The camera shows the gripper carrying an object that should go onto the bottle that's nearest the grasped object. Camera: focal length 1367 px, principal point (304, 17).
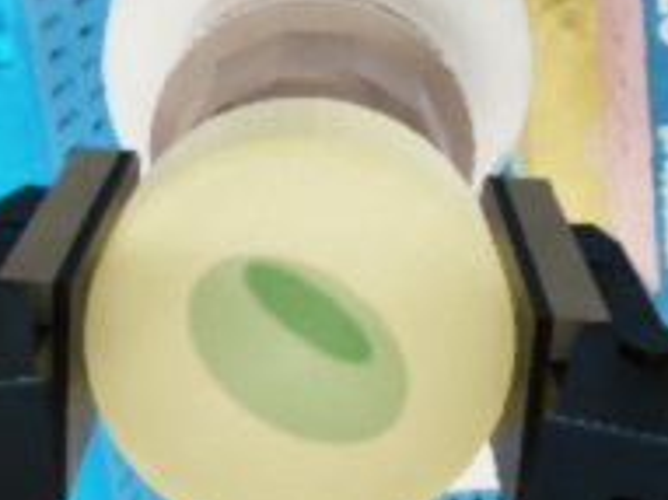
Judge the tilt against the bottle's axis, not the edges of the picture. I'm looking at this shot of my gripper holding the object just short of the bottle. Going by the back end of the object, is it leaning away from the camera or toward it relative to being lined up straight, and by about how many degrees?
Toward the camera, 7.1°
